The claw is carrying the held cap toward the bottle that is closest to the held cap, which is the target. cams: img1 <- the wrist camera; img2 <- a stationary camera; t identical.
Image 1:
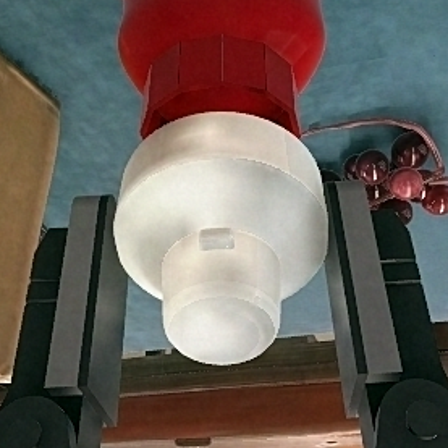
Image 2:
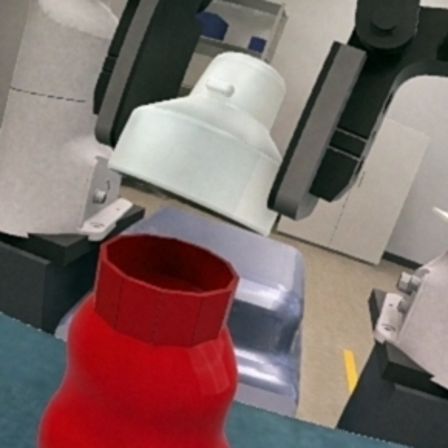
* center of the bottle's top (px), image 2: [170, 260]
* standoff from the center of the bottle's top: 15.3 mm
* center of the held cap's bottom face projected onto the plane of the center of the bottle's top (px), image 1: [222, 135]
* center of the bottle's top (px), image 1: [220, 135]
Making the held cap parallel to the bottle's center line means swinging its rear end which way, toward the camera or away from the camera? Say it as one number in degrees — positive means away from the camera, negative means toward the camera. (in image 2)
-16
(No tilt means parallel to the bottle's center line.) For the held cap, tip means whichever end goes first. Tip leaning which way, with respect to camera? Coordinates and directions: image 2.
Toward the camera.
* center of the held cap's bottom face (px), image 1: [221, 194]
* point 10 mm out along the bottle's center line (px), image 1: [219, 172]
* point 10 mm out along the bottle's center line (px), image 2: [179, 222]
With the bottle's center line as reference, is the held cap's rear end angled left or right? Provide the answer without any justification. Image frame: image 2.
right
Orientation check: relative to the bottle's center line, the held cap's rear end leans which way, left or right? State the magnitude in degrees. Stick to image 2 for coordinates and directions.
9 deg right
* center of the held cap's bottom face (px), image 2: [186, 202]
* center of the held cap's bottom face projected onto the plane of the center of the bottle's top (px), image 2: [171, 261]
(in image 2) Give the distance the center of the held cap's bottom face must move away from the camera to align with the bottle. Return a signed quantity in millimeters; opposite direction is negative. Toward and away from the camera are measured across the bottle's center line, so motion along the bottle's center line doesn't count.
0.2
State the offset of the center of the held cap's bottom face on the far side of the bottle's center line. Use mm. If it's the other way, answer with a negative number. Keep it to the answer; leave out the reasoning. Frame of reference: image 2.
-0.2
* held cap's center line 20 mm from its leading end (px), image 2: [223, 125]
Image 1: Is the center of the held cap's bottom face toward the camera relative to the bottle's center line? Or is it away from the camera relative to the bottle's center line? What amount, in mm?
0.0 mm
